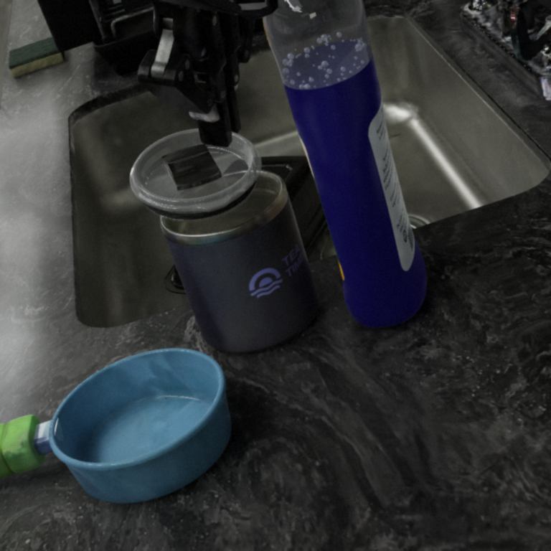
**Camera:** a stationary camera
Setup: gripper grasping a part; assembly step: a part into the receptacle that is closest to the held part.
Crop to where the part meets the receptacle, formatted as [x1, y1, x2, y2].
[90, 100, 340, 350]
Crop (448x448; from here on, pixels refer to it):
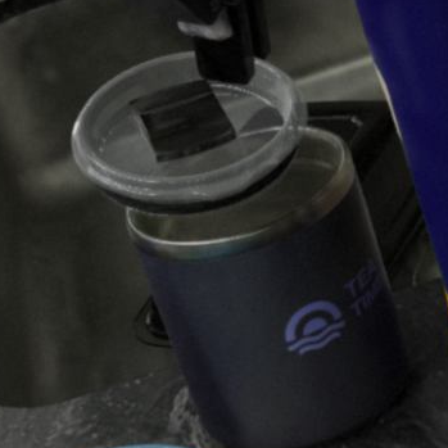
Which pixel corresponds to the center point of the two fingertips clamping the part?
[235, 65]
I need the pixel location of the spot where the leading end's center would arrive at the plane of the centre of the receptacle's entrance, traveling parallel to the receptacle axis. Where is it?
[209, 194]
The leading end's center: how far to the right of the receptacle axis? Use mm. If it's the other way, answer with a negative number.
-11.3
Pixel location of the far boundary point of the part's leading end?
[179, 98]
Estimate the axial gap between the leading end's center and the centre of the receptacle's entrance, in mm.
17.5 mm
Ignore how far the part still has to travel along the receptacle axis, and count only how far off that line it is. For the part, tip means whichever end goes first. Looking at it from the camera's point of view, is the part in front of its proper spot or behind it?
front
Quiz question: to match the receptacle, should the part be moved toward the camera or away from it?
Away from it
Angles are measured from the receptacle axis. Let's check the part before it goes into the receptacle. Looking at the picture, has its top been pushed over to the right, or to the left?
Right
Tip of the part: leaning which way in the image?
Left
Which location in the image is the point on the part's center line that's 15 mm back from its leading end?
[188, 122]
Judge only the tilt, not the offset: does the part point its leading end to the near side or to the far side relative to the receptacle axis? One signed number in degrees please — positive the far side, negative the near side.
11.9
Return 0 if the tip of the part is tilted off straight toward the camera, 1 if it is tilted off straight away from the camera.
1
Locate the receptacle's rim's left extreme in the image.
[132, 217]
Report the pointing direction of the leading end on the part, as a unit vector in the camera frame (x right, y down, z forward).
[0.12, 0.75, 0.65]
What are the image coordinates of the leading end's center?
[195, 154]
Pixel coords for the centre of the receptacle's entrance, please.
[236, 181]
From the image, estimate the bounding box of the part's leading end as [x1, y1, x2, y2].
[93, 94, 297, 219]
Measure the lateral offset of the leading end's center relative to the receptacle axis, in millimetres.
11.8 mm
